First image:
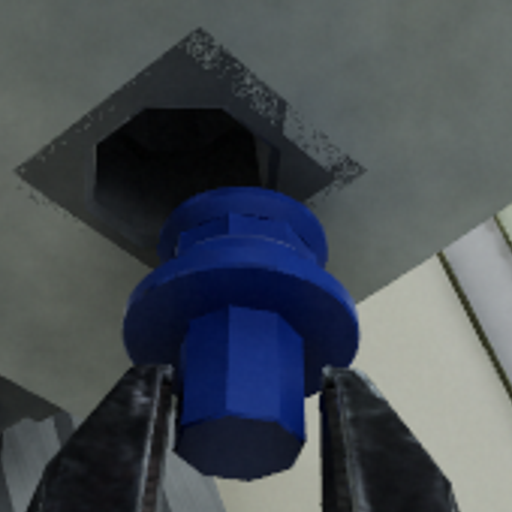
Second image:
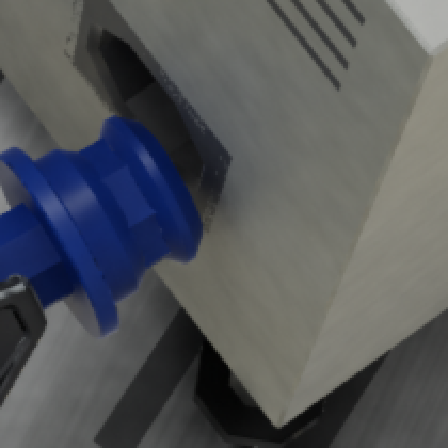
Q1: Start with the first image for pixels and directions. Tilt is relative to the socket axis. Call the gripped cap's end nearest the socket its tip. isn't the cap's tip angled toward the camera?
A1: no
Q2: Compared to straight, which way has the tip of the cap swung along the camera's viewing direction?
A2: Away from the camera
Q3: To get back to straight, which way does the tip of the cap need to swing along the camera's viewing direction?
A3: Toward the camera
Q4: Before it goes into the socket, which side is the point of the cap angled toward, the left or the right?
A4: It's angled toward the right.
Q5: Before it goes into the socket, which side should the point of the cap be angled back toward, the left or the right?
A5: It should be angled back toward the left.
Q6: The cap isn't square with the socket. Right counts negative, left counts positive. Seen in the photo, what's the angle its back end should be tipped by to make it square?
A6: -6°
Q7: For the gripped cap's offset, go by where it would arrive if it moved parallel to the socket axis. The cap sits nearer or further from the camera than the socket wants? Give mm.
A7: Further, 6.0 mm.
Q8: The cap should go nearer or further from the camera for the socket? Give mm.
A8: Nearer, 6.0 mm.
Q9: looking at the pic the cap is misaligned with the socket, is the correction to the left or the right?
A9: to the left
